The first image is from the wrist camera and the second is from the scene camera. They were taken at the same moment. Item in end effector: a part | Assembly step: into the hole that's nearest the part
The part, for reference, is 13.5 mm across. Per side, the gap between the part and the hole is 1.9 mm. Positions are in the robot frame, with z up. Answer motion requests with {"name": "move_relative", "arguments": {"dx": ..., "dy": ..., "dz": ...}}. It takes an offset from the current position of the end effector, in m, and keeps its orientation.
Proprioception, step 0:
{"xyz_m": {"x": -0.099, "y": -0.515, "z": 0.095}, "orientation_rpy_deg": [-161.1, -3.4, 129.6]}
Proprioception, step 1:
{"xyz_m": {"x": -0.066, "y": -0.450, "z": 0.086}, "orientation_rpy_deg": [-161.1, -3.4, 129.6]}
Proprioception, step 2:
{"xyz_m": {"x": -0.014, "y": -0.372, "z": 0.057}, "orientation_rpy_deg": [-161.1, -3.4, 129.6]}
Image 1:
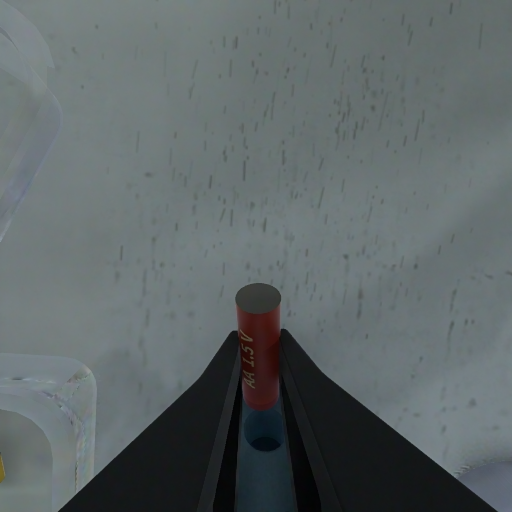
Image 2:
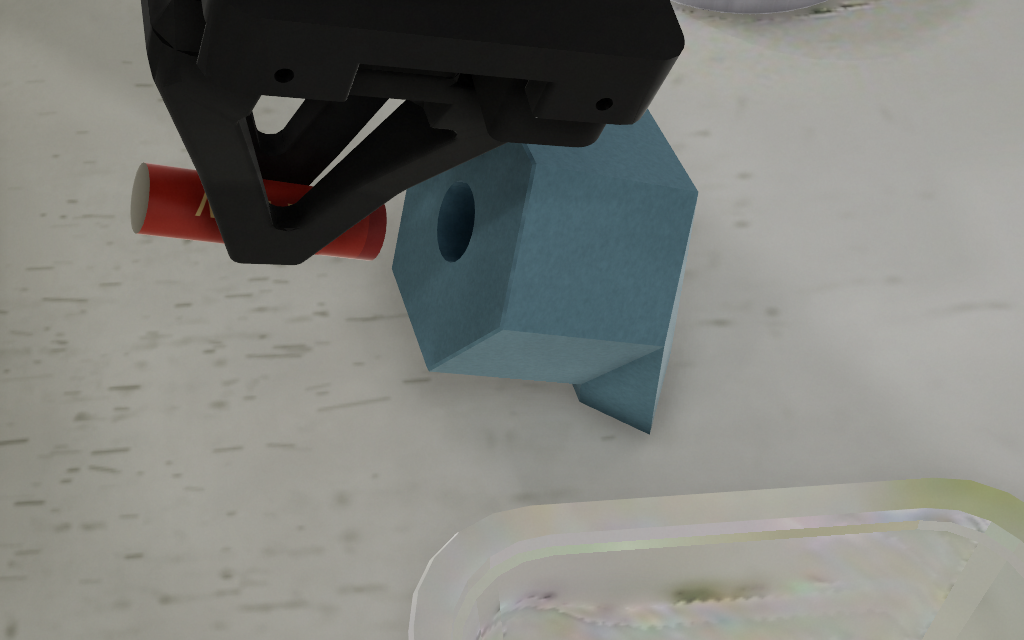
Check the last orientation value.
[-161.1, -3.4, 129.6]
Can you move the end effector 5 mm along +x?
{"name": "move_relative", "arguments": {"dx": 0.005, "dy": 0.000, "dz": 0.000}}
